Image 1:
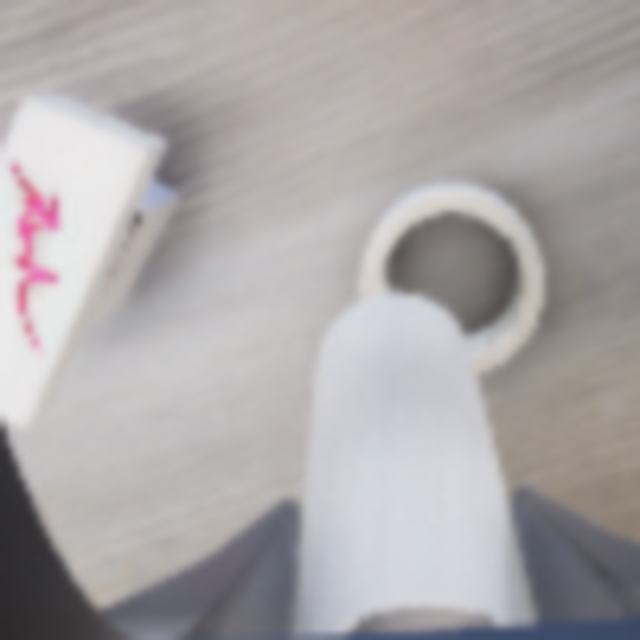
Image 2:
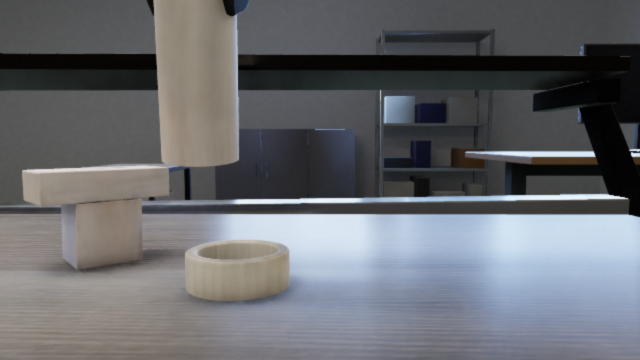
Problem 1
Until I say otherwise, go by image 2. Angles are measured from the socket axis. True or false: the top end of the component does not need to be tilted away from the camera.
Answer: False
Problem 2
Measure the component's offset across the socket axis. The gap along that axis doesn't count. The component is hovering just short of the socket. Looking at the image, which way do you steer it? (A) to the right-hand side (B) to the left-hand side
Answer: A
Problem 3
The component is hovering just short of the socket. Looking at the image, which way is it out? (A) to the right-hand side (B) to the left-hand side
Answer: B
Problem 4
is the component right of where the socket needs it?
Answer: no
